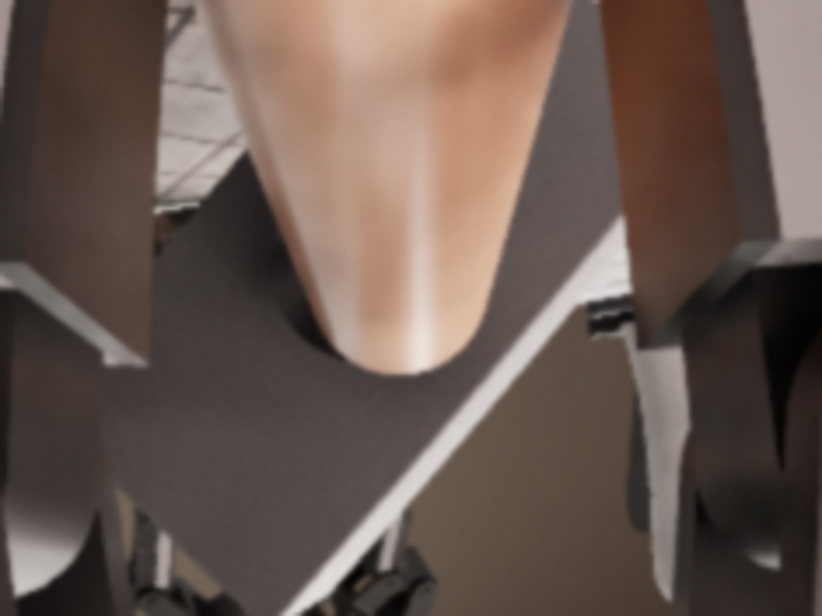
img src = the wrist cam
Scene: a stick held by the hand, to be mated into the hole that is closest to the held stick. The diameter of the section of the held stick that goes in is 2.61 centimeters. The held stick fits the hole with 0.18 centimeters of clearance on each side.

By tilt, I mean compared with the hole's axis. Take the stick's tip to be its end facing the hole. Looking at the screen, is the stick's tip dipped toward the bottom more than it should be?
Yes
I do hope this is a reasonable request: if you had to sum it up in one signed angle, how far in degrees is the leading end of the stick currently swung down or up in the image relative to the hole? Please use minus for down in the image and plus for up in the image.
-6.2°
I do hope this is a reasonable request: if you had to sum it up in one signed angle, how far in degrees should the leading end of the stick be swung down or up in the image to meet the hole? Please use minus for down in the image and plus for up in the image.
+6.2°
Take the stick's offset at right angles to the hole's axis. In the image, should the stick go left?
Yes
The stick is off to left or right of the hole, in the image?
Right
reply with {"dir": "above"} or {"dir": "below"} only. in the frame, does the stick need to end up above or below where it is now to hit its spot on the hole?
{"dir": "above"}
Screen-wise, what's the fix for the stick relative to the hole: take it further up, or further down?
Take it further up on the screen.
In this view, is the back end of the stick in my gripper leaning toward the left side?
No
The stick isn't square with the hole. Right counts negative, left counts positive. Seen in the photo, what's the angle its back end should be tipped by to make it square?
9.0°
